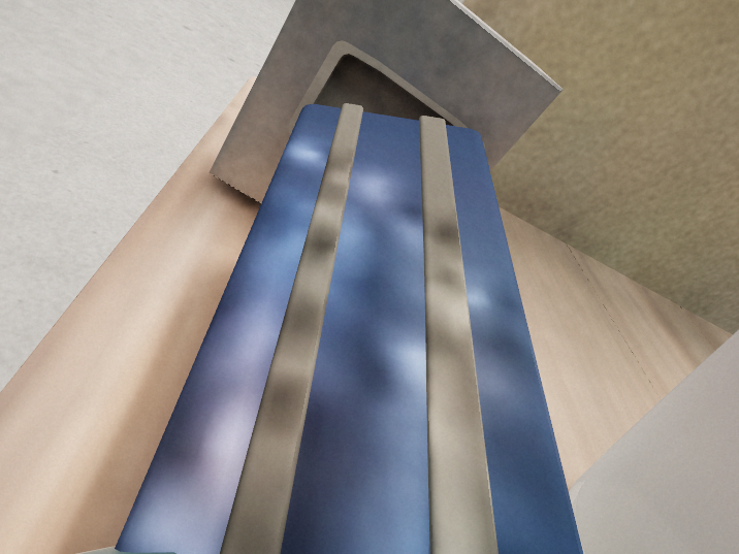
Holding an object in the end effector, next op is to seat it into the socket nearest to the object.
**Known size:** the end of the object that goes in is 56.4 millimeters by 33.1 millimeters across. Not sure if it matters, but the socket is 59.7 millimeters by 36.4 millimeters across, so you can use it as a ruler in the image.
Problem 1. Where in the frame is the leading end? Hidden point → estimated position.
[385, 156]
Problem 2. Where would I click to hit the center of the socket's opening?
[387, 137]
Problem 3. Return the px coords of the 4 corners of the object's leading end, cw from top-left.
[304, 95], [482, 123], [455, 209], [301, 185]
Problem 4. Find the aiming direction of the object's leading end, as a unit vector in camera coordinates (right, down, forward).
[0.07, -0.66, 0.75]
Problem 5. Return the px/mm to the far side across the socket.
2.5
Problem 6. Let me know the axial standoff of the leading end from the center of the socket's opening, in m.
0.0277
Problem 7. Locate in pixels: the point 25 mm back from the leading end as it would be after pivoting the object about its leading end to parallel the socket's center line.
[383, 189]
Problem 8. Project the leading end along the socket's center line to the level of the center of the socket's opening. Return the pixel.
[387, 129]
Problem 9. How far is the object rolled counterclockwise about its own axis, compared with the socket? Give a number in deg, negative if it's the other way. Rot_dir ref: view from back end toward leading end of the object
26
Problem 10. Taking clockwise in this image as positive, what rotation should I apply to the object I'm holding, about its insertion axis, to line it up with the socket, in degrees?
+26°
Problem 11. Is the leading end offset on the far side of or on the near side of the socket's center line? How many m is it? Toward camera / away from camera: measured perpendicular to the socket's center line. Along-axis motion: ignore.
0.0032 m to the near side
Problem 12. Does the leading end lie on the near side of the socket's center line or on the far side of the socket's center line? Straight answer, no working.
near side
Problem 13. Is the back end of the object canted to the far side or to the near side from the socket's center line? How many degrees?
7° to the far side
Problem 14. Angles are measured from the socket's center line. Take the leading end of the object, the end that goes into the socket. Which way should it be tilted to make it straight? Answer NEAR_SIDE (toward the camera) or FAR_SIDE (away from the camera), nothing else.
FAR_SIDE
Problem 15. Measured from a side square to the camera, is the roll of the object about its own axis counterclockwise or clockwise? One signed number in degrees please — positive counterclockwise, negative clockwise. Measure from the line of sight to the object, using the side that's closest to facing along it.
-5
